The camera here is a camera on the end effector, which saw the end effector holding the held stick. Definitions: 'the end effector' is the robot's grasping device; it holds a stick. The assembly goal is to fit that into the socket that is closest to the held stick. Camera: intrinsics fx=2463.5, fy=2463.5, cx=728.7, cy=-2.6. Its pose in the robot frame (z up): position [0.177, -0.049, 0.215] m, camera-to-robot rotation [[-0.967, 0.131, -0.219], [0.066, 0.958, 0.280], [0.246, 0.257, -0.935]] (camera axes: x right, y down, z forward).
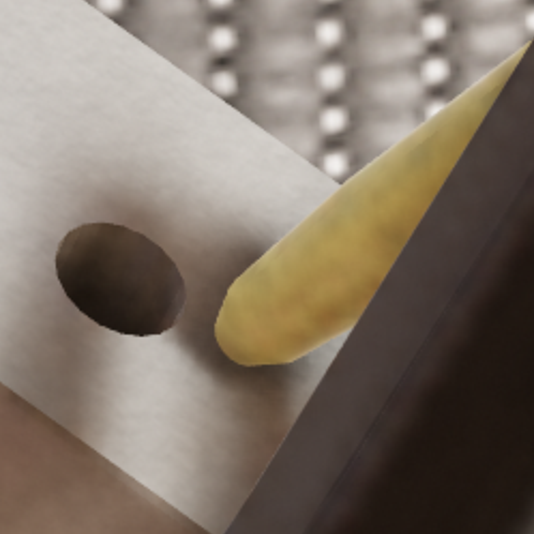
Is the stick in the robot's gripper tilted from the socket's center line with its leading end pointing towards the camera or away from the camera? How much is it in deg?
7 degrees away
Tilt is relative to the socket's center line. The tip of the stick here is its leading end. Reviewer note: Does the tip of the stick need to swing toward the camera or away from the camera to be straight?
The tip needs to swing 7° toward the camera.
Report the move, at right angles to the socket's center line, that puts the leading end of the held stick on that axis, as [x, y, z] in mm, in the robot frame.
[5.0, -4.3, -2.4]
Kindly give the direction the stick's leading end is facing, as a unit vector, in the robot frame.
[0.48, 0.56, -0.68]
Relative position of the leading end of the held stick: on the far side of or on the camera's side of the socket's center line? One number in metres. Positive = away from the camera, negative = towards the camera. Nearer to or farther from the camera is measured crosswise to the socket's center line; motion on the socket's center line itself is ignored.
-0.0012
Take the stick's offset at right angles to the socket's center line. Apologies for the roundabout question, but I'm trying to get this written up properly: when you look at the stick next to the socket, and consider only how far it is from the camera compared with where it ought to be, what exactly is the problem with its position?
It's too close to the camera
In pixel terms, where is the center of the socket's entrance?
(121, 278)
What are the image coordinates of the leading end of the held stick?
(240, 338)
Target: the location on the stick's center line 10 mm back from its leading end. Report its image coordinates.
(331, 272)
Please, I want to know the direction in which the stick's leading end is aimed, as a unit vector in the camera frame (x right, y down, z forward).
[-0.59, 0.42, 0.69]
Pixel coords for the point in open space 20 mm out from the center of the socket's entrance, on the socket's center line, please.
(238, 49)
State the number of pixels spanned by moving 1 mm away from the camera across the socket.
15.6
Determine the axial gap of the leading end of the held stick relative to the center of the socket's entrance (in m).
0.0016
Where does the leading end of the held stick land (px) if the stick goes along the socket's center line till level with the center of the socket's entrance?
(230, 354)
